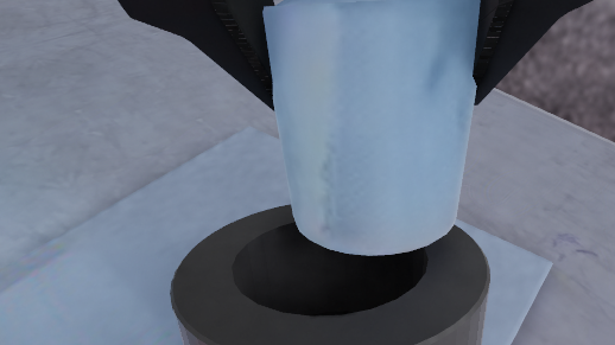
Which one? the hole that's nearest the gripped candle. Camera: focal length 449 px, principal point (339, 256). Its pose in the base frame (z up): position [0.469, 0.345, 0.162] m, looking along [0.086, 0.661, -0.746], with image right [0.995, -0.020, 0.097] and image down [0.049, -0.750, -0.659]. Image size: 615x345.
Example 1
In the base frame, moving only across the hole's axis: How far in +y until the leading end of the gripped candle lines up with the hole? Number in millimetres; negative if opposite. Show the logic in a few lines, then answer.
Move right ≈ -9.5 mm, along [0.99, -0.01, 0.15]
Move away from the camera ≈ -8.5 mm, along [0.06, 0.94, -0.32]
y: -9.5 × -0.01 + -8.5 × 0.94 = -7.9 mm
So: -7.9
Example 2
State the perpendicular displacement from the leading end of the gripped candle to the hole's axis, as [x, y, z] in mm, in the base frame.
[-9.9, -8.0, 1.4]
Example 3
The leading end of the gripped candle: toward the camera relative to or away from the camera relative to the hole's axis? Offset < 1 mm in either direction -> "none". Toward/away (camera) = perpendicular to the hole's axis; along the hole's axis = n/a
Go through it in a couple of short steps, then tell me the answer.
Leading end at (374, 220), hole at (329, 257)
Gap along the axis ≈ 3.7 mm
Pushed straight in, it lands at (374, 235)
Its miss has a component of 19.5 px away from the camera
Scale that way ≈ 2.28 px/mm
Offset = 19.5 / 2.28 = 8.6 mm
So: Away
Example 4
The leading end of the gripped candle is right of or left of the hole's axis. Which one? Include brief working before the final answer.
Leading end at (374, 220), hole at (329, 257)
Gap along the axis ≈ 3.7 mm
Pushed straight in, it lands at (374, 235)
Its miss has a component of 45.8 px right
Scale that way ≈ 4.82 px/mm
Offset = 45.8 / 4.82 = 9.5 mm
So: Right
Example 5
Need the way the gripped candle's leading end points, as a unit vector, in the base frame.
[0.13, -0.33, -0.94]
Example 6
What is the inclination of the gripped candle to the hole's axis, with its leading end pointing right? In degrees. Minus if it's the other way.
0
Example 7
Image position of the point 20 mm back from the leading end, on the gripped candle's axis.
(373, 124)
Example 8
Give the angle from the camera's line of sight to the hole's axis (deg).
60
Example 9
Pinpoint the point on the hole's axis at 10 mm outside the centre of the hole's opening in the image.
(326, 211)
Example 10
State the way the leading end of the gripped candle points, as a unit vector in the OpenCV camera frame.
[0.05, 0.87, 0.49]
